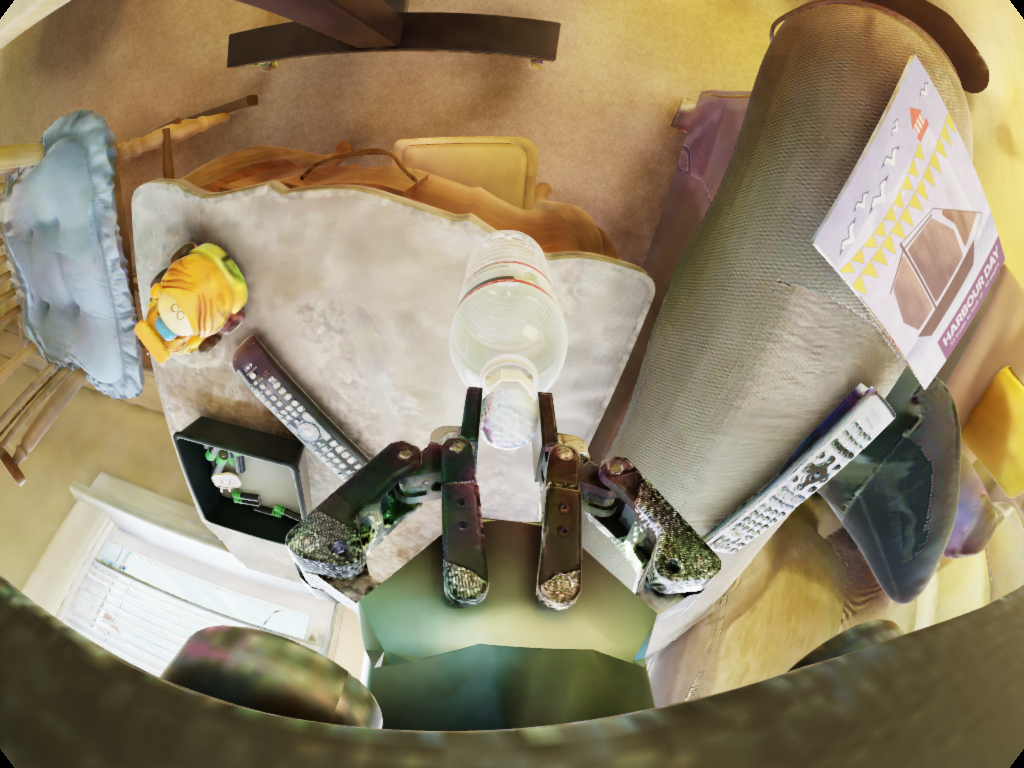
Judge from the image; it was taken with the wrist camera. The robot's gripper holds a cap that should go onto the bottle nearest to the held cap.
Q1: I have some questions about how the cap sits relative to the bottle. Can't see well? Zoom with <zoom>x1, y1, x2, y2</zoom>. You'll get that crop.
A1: <zoom>460, 350, 570, 460</zoom>
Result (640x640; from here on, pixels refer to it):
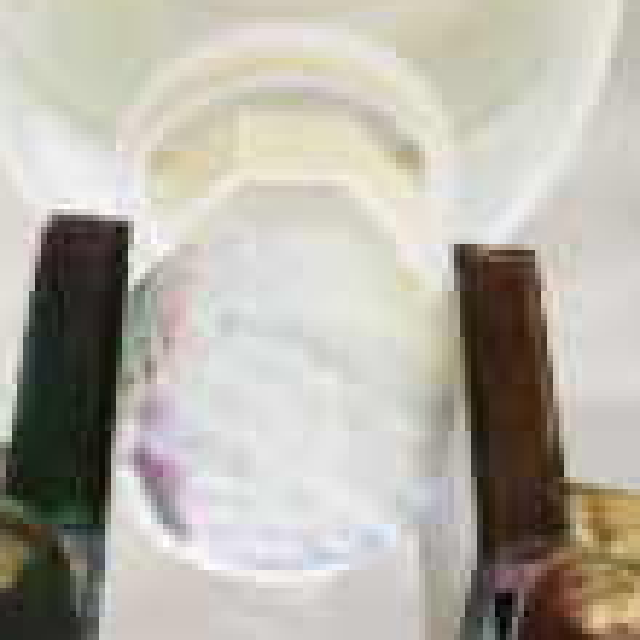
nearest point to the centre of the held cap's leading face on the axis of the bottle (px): (287, 306)
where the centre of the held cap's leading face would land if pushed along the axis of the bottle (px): (278, 340)
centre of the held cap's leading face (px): (278, 368)
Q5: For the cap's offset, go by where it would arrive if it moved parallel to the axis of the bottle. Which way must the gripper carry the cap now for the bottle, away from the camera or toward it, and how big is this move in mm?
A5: Toward the camera, 5.9 mm.
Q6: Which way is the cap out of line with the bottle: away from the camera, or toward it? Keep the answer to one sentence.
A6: It is out of line away from the camera.
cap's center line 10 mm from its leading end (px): (278, 450)
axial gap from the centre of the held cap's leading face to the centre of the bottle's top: 3.5 mm
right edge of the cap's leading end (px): (453, 366)
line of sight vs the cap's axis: 37°
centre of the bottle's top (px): (286, 278)
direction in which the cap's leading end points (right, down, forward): [-0.01, -0.55, 0.84]
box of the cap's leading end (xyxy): [103, 222, 453, 502]
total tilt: 1°
